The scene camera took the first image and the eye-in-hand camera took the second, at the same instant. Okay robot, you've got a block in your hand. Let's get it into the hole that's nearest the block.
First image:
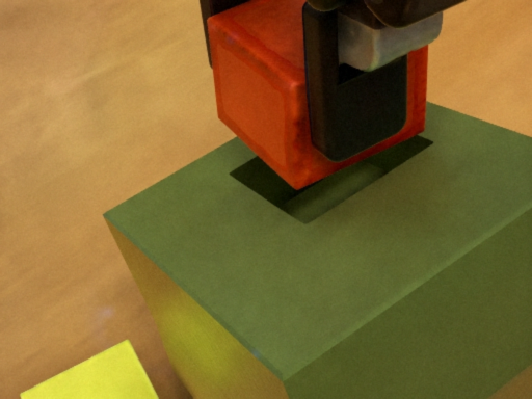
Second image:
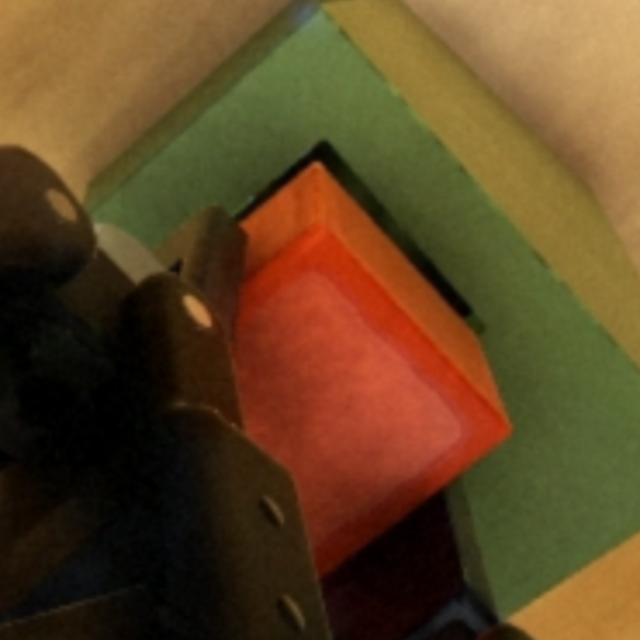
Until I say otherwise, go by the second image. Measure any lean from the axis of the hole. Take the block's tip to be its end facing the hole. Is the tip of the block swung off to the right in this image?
No.
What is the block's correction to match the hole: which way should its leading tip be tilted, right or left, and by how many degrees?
Right, 14 degrees
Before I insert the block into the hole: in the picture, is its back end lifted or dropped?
Dropped
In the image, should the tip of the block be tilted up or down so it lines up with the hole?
down
